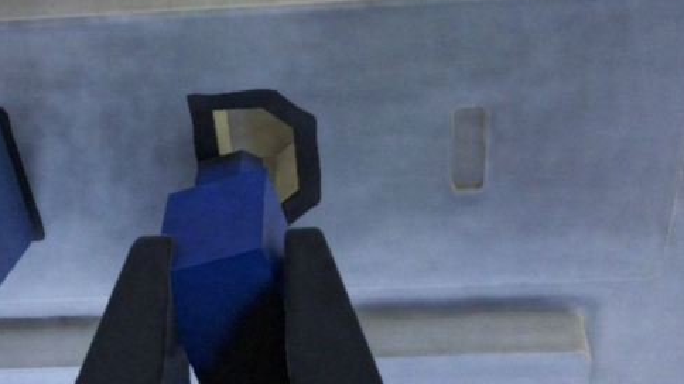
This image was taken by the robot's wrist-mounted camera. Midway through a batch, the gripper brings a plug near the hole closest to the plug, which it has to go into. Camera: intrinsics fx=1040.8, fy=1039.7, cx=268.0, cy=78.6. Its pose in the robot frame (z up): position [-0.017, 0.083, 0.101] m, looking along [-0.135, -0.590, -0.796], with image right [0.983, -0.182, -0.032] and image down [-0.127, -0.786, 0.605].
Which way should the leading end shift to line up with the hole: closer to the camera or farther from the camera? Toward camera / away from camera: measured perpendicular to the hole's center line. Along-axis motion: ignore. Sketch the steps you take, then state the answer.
Leading end at (249, 208), hole at (255, 164)
Gap along the axis ≈ 5.2 mm
Pushed straight in, it lands at (251, 180)
Its miss has a component of 16.2 px farther from the camera
Scale that way ≈ 5.63 px/mm
Offset = 16.2 / 5.63 = 2.9 mm
So: Closer
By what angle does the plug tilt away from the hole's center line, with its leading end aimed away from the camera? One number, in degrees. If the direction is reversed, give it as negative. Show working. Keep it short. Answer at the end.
If it were straight, the plug would be seen about 44° from end-on
It's seen about 32° from end-on
Its rear end leans 44 - 32 = 12° closer to the camera, so its leading end points farther from the camera
So: +12
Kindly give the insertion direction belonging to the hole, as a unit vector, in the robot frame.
[0.00, 0.00, -1.00]
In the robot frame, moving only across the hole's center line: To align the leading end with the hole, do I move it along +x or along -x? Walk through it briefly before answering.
Move right ≈ 0.5 mm, along [0.97, -0.24, 0.00]
Move farther from the camera ≈ -2.9 mm, along [-0.24, -0.97, 0.00]
x: 0.5 × 0.97 + -2.9 × -0.24 = 1.2 mm
So: +x
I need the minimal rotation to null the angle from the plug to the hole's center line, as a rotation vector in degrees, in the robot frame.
[12, -3, 0]
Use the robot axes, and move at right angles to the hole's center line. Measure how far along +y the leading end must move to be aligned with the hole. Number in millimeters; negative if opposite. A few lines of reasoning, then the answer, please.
Move right ≈ 0.5 mm, along [0.97, -0.24, 0.00]
Move farther from the camera ≈ -2.9 mm, along [-0.24, -0.97, 0.00]
y: 0.5 × -0.24 + -2.9 × -0.97 = 2.7 mm
So: +2.7
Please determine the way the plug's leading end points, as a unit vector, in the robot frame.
[-0.05, -0.21, -0.98]
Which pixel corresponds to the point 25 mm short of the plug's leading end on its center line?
(239, 332)
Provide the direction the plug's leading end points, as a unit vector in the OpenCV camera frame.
[0.02, -0.42, 0.91]
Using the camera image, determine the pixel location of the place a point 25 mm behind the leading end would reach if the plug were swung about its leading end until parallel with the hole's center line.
(238, 369)
